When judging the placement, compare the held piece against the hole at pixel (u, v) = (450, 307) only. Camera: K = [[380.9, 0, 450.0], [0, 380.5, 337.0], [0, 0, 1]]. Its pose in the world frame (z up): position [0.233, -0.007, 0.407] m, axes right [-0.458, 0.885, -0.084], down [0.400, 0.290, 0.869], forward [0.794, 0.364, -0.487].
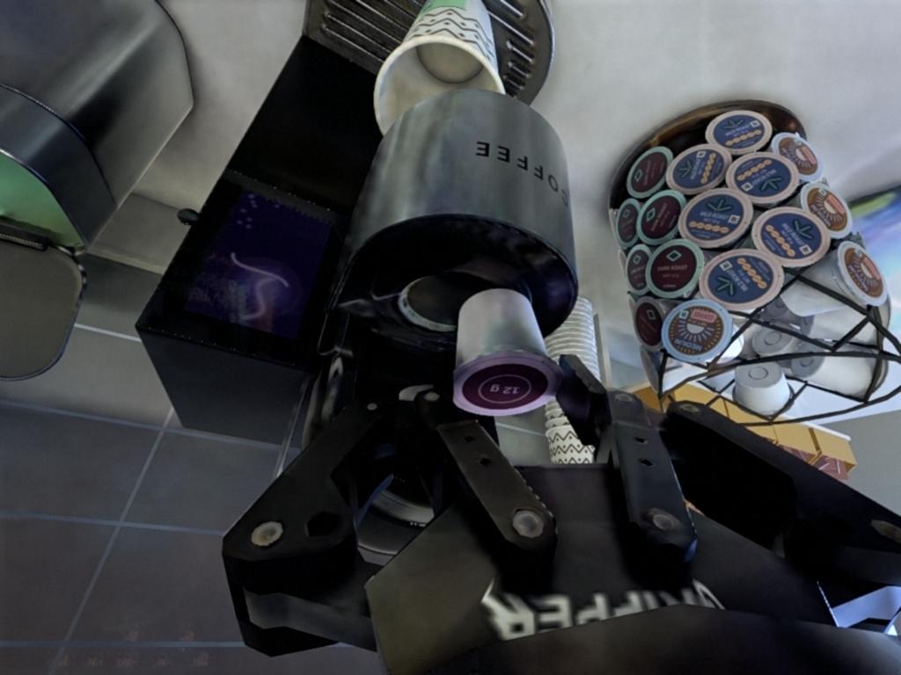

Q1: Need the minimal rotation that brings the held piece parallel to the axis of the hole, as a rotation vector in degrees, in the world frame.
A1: [0, 12, 0]
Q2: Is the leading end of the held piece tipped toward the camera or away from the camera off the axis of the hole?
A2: away
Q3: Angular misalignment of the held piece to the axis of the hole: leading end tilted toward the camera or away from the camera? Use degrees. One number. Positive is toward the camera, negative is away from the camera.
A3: -10.6
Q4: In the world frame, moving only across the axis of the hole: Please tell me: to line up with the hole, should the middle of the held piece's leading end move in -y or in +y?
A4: -y
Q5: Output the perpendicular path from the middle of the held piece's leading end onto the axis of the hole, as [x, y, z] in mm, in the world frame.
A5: [17.4, -17.3, 0.0]
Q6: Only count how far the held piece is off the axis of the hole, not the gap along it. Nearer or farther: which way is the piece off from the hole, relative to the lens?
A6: Nearer
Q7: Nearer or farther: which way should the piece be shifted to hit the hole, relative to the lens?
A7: Farther
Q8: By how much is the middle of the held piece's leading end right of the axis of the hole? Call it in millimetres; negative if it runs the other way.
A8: +23.5
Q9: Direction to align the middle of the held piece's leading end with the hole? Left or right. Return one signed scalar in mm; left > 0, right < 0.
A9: +23.5
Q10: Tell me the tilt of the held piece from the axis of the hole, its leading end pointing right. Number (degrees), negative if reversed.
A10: -6.1
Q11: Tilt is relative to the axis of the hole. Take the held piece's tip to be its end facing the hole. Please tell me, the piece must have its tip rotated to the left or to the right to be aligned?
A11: To the right.
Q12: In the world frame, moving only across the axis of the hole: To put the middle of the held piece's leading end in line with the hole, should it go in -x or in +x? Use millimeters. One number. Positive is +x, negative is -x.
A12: +17.4
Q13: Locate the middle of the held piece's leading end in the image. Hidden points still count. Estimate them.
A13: [495, 314]
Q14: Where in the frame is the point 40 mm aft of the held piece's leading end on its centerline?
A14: [503, 380]
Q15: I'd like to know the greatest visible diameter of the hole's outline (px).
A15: 102 px
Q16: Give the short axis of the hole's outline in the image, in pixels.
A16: 56 px
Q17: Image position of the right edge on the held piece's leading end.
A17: [531, 313]
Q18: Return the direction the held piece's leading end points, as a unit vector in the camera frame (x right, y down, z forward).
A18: [-0.02, -0.77, 0.64]
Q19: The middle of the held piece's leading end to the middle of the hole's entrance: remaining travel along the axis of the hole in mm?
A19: 7.2 mm
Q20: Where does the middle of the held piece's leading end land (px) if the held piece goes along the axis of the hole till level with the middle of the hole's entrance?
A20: [495, 302]
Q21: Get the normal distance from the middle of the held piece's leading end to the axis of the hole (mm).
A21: 24.5 mm
